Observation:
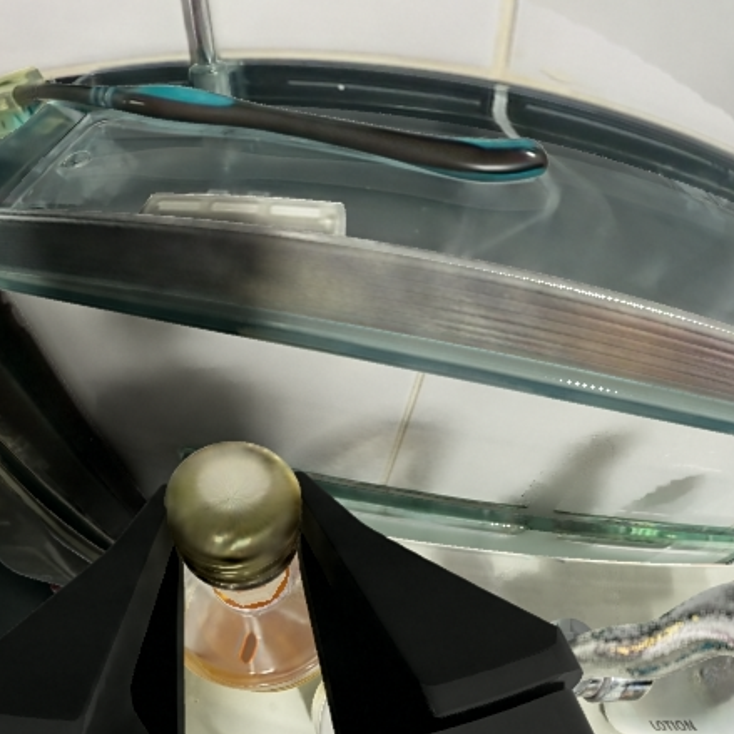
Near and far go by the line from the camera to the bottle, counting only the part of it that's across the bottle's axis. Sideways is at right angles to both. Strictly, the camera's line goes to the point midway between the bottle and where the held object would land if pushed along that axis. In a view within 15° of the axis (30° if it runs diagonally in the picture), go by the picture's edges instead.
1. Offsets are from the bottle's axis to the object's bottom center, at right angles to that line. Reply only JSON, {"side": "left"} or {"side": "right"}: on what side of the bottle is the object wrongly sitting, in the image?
{"side": "right"}
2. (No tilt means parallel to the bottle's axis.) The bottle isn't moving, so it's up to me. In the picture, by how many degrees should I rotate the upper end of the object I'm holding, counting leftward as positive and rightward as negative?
6°
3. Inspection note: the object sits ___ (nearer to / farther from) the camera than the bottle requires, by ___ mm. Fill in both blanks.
Nearer to, 2.7 mm
